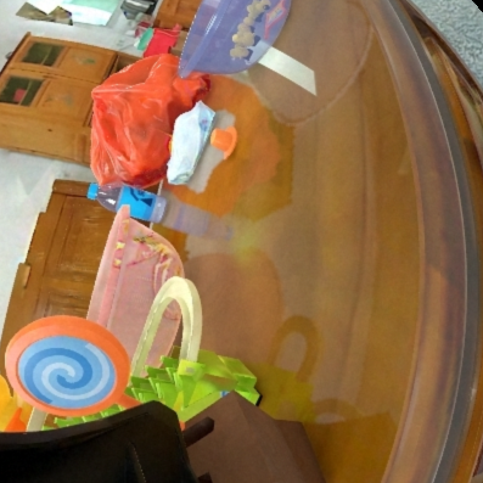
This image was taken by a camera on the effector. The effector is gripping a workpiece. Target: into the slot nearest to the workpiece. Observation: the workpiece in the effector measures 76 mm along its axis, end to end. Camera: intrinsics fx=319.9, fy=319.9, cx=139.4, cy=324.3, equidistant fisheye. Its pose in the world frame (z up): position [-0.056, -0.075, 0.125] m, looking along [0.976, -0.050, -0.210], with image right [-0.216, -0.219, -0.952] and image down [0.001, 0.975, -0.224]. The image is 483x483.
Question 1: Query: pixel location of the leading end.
[182, 427]
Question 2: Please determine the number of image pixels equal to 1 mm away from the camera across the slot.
1.9
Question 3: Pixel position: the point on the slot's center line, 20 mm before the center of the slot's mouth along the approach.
[159, 422]
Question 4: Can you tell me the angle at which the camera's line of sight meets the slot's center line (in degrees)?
38.5
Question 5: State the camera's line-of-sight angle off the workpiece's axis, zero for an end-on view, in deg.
50.6
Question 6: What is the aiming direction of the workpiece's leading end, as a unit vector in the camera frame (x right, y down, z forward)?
[0.77, 0.49, 0.40]
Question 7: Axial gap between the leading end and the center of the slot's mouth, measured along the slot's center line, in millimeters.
2.3 mm
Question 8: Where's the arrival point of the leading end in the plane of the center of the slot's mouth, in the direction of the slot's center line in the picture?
[185, 429]
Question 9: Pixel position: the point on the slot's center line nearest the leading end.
[187, 434]
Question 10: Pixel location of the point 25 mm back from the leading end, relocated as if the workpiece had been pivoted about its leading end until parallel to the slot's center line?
[141, 409]
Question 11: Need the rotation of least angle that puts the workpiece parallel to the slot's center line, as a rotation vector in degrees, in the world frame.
[1, -10, -3]
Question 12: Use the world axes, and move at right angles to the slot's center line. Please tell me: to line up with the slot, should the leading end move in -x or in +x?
-x
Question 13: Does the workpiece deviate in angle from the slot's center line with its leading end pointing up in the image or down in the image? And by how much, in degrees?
0.3 deg down
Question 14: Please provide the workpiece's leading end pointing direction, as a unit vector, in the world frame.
[0.23, 0.29, -0.93]
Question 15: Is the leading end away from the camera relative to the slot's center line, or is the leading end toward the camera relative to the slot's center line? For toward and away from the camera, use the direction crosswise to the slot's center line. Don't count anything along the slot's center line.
away
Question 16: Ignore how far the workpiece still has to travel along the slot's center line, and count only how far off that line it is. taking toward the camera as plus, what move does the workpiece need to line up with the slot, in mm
+3.7 mm
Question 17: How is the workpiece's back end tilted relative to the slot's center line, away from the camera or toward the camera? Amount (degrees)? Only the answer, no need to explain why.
10.2 deg away
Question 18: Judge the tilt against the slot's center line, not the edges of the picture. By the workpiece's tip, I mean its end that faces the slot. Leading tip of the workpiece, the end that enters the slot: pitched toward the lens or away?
Toward the lens
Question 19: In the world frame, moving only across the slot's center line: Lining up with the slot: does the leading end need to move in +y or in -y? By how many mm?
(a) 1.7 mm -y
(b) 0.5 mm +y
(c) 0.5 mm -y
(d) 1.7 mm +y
d
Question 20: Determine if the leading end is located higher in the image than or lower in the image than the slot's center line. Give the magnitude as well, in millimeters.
1.8 mm higher
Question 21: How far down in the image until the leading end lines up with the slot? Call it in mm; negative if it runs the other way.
1.8
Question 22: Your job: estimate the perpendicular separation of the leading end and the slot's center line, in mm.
4.1
